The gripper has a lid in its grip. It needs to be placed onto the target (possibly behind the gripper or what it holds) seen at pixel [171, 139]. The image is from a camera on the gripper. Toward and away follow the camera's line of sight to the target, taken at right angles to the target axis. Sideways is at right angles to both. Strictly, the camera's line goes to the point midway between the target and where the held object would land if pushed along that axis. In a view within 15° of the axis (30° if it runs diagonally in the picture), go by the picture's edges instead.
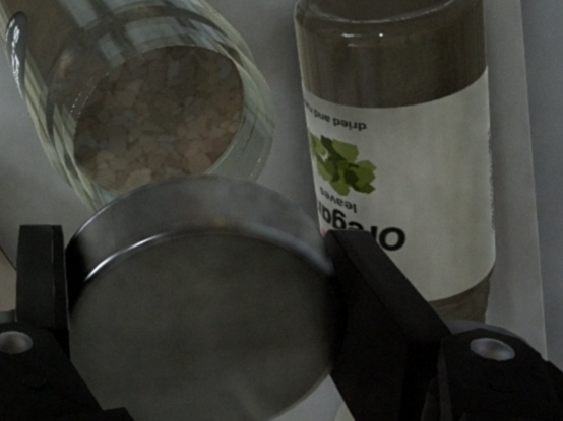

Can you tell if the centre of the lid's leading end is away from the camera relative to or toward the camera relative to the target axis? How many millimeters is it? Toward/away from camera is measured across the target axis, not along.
Away, 13 mm

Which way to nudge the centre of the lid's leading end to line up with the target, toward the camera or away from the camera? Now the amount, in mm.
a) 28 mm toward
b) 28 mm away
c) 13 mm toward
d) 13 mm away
c

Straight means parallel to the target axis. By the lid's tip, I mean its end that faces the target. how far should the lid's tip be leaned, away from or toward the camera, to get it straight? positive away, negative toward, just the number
+3°

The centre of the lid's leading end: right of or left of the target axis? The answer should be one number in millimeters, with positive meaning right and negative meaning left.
-10

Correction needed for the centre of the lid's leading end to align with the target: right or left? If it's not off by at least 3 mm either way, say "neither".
Right
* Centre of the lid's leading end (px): (191, 285)
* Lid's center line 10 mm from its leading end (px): (200, 328)
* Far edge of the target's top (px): (218, 218)
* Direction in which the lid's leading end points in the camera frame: [-0.02, -0.52, 0.85]
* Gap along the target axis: 22 mm
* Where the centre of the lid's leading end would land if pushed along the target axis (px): (155, 220)
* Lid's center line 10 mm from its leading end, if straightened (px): (211, 320)
